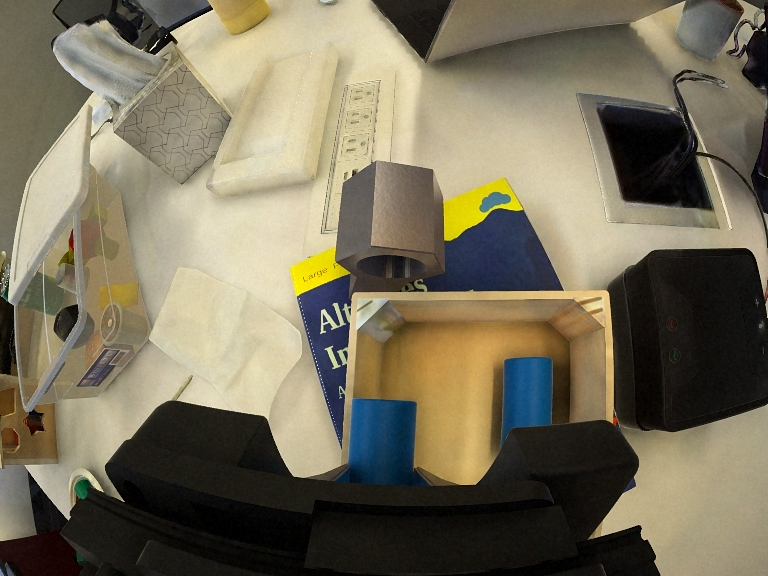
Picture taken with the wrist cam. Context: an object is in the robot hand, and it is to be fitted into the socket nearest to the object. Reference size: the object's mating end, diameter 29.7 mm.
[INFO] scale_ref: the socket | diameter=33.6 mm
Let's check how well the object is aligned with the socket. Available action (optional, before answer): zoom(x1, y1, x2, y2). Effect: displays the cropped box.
zoom(200, 176, 600, 576)
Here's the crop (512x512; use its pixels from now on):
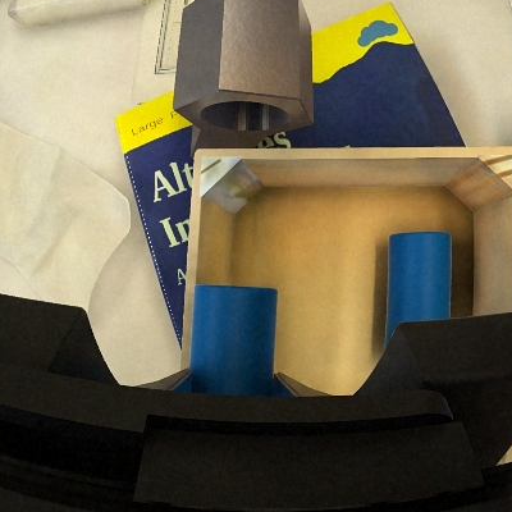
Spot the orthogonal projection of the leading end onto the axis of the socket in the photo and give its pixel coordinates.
(237, 286)
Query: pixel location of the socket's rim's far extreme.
(244, 130)
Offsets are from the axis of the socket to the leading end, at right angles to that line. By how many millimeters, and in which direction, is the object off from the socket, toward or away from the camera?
2 mm away from the camera
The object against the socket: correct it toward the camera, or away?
toward the camera
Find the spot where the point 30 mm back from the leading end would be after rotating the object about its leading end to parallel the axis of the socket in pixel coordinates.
(232, 368)
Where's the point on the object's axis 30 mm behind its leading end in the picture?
(231, 369)
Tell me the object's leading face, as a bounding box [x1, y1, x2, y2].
[194, 283, 277, 288]
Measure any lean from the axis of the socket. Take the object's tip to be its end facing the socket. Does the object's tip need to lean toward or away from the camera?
It needs to lean toward the camera.
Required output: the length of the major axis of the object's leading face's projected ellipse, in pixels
84 px
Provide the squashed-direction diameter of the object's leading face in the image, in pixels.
1 px
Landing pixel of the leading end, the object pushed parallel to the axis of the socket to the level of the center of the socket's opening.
(243, 119)
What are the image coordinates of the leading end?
(236, 286)
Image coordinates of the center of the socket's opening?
(244, 117)
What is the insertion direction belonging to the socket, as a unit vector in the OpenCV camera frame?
[0.04, -0.96, 0.26]
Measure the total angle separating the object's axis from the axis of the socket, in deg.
4 degrees
